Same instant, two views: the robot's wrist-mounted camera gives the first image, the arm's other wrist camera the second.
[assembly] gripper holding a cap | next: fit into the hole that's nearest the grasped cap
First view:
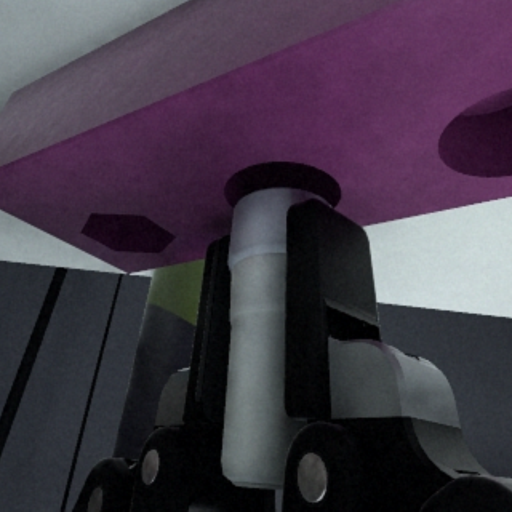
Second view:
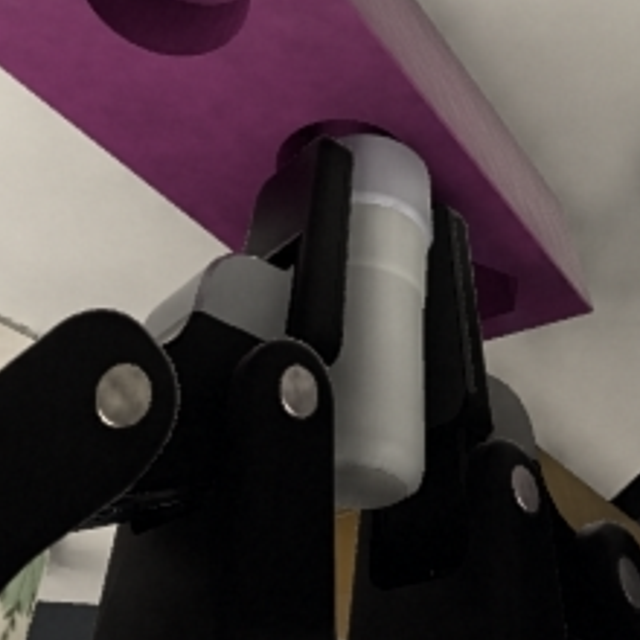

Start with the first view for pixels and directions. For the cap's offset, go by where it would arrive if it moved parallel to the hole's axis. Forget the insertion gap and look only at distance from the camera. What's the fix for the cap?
Move it toward the camera.
